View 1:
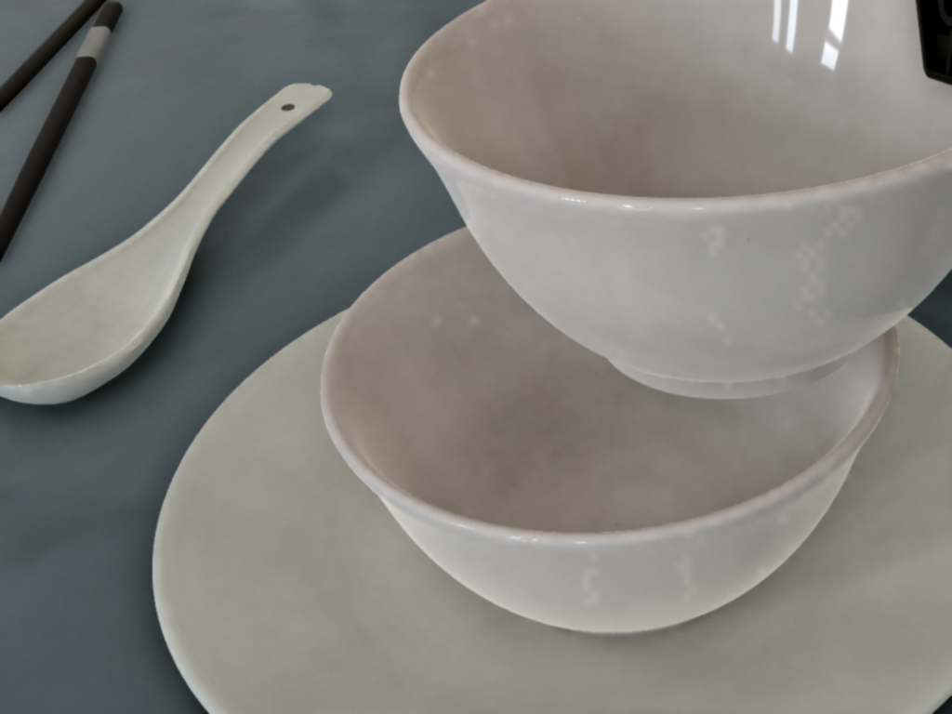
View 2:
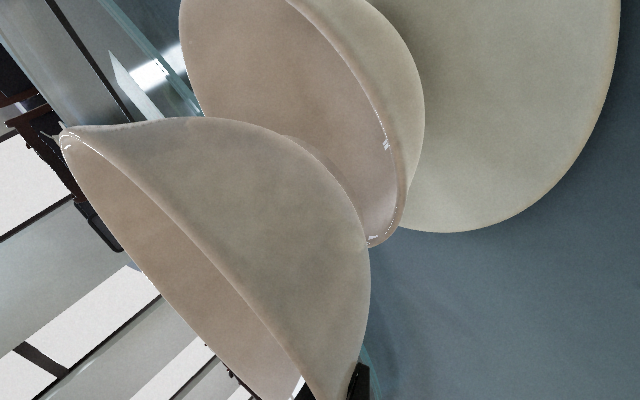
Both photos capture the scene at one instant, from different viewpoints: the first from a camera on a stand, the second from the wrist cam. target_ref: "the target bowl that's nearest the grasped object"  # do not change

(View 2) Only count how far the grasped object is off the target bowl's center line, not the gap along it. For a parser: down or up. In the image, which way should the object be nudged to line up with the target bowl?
up
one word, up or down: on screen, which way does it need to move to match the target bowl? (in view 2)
up
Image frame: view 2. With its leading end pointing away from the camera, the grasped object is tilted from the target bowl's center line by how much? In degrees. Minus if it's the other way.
5
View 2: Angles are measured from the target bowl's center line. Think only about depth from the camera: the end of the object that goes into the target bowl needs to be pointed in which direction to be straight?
Toward the camera
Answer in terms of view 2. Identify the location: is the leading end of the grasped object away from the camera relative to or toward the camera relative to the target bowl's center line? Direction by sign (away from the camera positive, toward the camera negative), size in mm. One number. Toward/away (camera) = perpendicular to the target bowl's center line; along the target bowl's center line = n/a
-1
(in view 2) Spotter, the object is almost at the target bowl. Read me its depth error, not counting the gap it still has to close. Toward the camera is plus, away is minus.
+1 mm
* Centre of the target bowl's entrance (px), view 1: (603, 344)
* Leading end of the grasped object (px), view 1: (730, 325)
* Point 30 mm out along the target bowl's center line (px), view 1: (590, 214)
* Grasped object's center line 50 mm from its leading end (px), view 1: (720, 79)
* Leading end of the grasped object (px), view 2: (308, 194)
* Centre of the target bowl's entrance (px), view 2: (277, 135)
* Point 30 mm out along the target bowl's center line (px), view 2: (213, 181)
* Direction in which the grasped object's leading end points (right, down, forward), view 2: [0.64, -0.57, 0.51]
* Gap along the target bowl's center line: 5 mm
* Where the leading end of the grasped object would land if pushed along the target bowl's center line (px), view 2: (318, 186)
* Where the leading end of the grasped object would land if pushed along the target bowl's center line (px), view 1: (732, 348)
